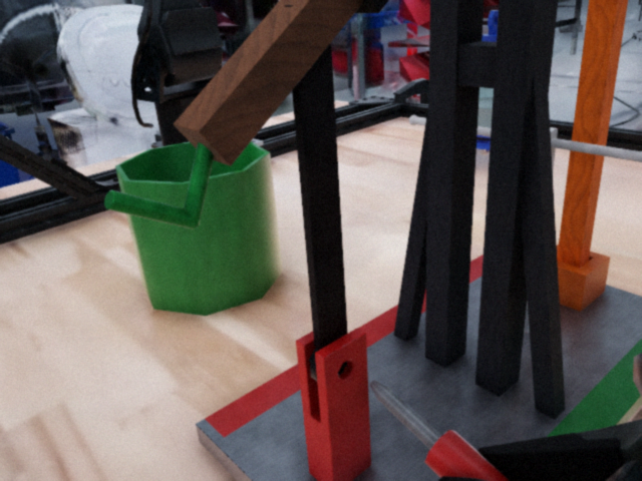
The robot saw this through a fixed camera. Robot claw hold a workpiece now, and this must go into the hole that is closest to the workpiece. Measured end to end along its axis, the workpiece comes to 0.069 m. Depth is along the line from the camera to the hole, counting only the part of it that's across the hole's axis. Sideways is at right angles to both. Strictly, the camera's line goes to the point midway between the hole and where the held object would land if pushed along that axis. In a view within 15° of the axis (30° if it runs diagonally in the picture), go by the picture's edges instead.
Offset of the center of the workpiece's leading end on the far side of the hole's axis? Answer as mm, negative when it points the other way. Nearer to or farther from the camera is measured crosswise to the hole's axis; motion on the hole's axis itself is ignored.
+5.6
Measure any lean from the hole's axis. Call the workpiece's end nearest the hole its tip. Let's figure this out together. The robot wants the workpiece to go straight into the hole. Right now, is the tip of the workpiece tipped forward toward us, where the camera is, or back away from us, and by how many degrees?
Forward toward us, 11 degrees.
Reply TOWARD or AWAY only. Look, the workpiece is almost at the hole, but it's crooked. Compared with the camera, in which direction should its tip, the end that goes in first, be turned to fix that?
AWAY
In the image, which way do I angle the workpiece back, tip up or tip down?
Tip down
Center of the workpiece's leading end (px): (371, 382)
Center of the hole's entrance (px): (347, 371)
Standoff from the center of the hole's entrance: 8.2 mm
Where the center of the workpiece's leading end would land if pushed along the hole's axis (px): (356, 372)
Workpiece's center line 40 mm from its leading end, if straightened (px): (461, 438)
